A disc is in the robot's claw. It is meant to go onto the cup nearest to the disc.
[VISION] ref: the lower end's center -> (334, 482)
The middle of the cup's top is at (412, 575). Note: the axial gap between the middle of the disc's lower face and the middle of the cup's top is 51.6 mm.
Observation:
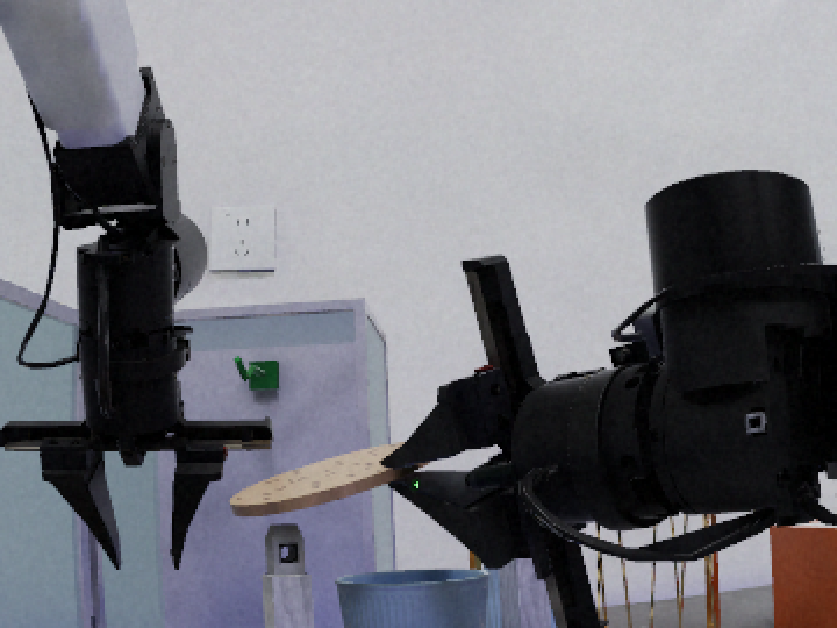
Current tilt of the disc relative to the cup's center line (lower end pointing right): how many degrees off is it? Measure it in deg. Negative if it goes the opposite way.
14
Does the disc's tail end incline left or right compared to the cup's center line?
left
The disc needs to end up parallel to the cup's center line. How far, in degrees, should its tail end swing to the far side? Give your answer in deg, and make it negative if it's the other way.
11
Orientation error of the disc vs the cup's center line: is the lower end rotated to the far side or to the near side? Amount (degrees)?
far side, 11 degrees
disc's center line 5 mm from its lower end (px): (332, 472)
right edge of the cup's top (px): (489, 571)
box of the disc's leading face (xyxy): [232, 450, 437, 517]
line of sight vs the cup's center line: 85 degrees
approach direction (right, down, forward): [0.06, 0.98, -0.17]
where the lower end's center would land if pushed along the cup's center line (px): (339, 580)
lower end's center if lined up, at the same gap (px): (407, 479)
